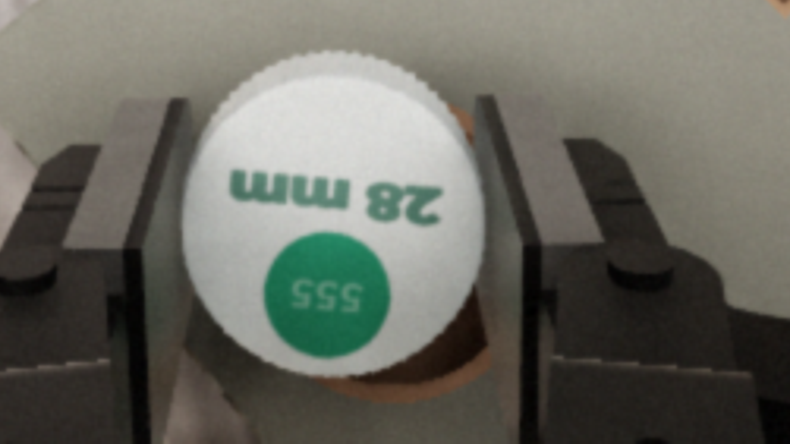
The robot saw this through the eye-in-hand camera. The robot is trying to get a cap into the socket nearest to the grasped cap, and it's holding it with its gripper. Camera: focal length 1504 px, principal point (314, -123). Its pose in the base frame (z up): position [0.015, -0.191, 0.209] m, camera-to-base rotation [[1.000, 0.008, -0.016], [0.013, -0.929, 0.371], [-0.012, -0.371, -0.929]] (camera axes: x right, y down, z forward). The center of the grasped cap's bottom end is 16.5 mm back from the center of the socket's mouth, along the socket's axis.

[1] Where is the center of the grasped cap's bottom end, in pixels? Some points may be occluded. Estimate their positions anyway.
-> (333, 194)

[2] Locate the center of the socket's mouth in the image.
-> (391, 241)

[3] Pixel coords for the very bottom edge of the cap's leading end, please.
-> (334, 340)

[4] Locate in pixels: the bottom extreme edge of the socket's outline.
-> (394, 385)

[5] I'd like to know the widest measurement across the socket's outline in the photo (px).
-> 279

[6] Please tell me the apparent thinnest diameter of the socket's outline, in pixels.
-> 270

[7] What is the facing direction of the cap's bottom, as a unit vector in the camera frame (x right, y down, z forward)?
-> [0.01, 0.00, 1.00]

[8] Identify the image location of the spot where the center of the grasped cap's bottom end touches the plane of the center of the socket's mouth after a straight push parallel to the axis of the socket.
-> (333, 219)

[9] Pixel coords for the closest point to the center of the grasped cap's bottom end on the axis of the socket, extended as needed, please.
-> (397, 218)

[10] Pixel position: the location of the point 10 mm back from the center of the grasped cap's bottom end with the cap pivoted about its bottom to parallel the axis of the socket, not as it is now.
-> (333, 177)

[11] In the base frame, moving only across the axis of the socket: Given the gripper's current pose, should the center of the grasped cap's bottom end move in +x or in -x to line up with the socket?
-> +x

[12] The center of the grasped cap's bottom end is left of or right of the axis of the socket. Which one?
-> left

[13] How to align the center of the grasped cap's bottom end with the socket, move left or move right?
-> right

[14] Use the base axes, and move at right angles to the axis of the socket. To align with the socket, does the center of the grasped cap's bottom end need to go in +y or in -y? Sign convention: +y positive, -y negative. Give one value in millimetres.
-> -2

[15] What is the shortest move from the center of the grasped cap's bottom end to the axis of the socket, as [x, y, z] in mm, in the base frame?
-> [6.8, -2.4, 0.0]

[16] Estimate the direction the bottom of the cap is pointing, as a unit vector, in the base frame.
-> [0.00, 0.37, -0.93]

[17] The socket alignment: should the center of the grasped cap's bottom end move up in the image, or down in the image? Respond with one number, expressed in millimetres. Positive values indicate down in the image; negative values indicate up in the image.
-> 3

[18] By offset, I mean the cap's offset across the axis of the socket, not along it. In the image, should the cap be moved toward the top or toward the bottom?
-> Bottom

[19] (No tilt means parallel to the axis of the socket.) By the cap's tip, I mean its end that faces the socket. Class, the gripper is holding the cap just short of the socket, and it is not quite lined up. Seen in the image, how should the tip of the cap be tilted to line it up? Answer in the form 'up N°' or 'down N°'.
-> down 22°

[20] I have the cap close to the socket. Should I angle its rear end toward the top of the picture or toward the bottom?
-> Top
